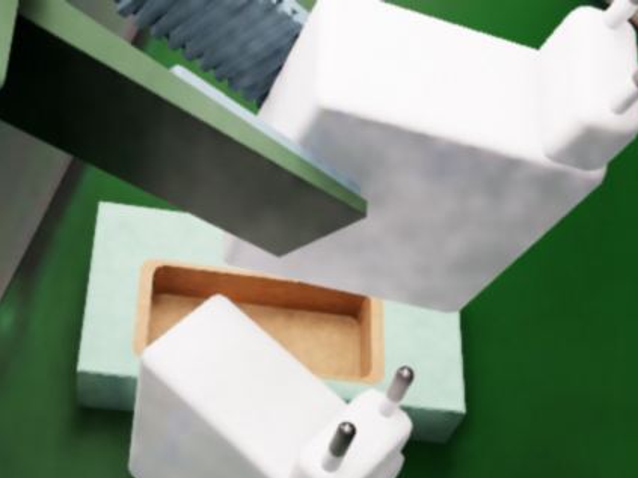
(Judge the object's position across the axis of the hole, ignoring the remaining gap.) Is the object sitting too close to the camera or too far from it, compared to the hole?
Too close
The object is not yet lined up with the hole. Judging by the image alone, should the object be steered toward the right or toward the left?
Toward the left
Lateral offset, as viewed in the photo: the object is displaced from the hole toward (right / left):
Right
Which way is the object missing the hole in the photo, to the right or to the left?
It's missing it to the right.
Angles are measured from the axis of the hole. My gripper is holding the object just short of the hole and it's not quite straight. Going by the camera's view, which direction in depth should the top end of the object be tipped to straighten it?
Away from the camera
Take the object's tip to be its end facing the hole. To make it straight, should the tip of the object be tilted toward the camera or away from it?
The tip should be tilted 4° toward the camera.
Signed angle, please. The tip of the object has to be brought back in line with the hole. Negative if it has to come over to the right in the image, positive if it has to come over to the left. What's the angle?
-11°
